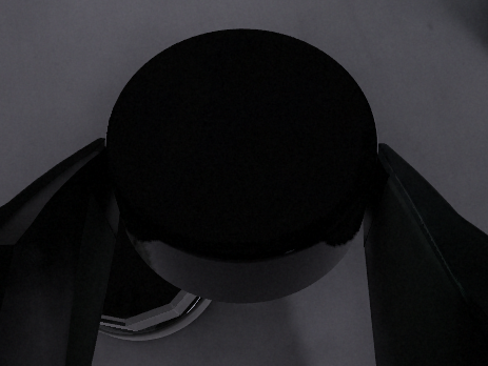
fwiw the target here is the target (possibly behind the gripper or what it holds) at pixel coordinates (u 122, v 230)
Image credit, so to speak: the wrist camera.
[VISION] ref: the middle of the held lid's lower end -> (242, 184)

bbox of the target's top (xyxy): [31, 143, 214, 325]
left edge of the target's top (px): (31, 230)
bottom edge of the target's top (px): (118, 325)
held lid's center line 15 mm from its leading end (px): (241, 142)
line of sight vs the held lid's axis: 28.2 degrees
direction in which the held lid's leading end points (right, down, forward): [0.00, 0.56, 0.83]
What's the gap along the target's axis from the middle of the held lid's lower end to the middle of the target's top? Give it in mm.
Hard to tell when looking along the axis: probably 19 to 38 mm. A side view would help.
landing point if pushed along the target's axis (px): (244, 213)
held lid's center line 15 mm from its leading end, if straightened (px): (240, 163)
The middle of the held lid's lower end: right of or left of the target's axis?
right
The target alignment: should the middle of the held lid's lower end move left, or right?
left
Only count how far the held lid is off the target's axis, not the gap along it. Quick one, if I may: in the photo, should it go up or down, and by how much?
Down, 3.6 mm
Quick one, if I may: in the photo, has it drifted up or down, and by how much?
Up, 3.6 mm
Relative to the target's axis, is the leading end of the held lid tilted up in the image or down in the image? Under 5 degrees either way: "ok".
down
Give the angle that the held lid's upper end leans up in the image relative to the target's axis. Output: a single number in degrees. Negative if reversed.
+14.6
